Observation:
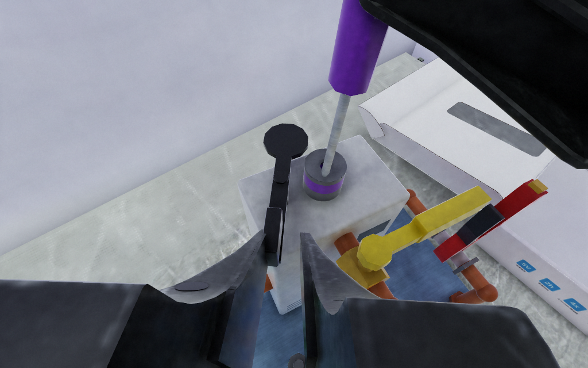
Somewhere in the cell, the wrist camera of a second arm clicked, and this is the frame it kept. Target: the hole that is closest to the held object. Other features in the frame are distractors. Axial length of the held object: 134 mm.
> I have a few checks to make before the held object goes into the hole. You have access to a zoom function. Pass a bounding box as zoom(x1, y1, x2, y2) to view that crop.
zoom(280, 130, 380, 230)
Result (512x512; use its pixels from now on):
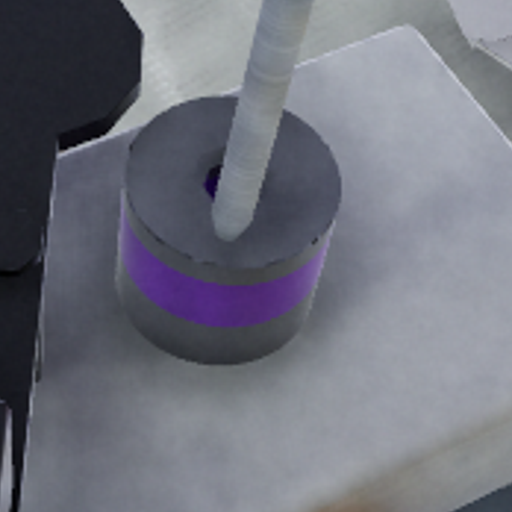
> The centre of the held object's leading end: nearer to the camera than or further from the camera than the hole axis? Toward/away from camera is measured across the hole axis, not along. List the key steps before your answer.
Bottom at (226, 233), hole at (232, 177)
Gap along the axis ≈ 0.9 mm
Pushed straight in, it lands at (226, 237)
Its miss has a component of 60.1 px nearer to the camera
Scale that way ≈ 6.34 px/mm
Offset = 60.1 / 6.34 = 9.5 mm
=> Nearer
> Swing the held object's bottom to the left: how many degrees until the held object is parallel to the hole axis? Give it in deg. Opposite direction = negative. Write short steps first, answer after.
Bottom at (226, 233)
30 mm back along its center line: (268, 74)
If it were straight, that would be at (255, 71)
The difference has a component of 13.2 px to the right
At about 9.39 px/mm, that's 13.2 / 9.39 = 1.4 mm
Its back end leans asin(1.4 / 30) = 3° that way, so its bottom points to the left
=> -3
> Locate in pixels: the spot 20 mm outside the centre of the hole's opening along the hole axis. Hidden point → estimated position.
(251, 72)
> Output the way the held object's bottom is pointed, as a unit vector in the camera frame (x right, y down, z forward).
[-0.06, 0.54, 0.84]
